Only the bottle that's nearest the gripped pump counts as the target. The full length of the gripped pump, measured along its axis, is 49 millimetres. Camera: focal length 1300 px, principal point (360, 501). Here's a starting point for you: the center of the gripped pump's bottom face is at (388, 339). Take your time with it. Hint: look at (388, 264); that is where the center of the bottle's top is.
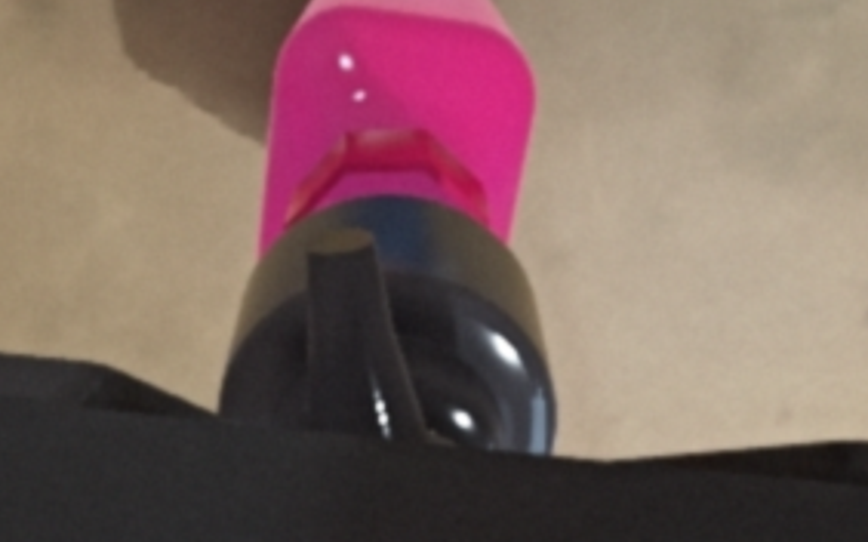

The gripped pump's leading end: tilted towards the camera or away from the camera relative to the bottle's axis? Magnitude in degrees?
towards, 6°

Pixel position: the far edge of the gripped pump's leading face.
(383, 468)

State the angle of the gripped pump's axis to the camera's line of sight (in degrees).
26°

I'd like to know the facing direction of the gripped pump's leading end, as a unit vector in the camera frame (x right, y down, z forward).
[0.02, -0.55, 0.83]

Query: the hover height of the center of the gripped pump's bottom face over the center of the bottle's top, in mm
29 mm

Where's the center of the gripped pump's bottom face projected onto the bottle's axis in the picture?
(385, 339)

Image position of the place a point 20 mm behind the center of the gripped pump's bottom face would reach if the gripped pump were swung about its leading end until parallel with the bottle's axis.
(385, 409)

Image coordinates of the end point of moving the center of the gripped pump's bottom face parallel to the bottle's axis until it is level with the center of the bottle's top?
(390, 264)
